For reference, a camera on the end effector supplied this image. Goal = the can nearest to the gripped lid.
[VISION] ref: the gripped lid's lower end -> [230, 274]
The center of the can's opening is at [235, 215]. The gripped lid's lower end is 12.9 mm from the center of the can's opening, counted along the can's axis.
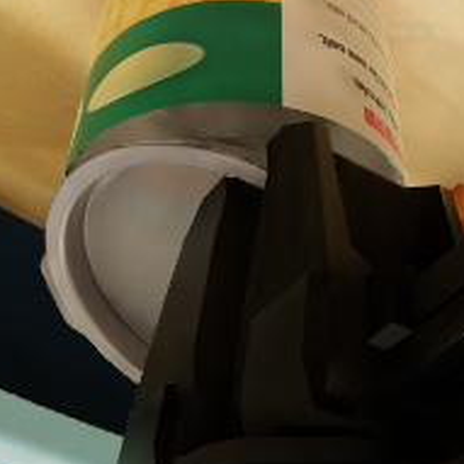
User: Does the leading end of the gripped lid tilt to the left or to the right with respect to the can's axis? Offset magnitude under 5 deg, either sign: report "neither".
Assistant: Right
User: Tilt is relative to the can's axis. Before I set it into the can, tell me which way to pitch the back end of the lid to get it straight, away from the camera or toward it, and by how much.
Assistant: Away from the camera by 15°
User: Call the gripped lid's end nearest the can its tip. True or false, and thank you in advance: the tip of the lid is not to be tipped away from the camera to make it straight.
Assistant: True
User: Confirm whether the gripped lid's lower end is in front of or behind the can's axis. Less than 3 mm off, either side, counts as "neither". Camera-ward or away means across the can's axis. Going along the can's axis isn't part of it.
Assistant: neither
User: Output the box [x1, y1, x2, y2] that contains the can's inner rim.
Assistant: [69, 98, 401, 299]
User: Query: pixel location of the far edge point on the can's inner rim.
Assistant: [231, 300]
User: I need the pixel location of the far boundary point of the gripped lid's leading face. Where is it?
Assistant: [214, 373]
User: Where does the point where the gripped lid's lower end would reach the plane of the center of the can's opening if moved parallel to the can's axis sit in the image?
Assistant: [232, 218]
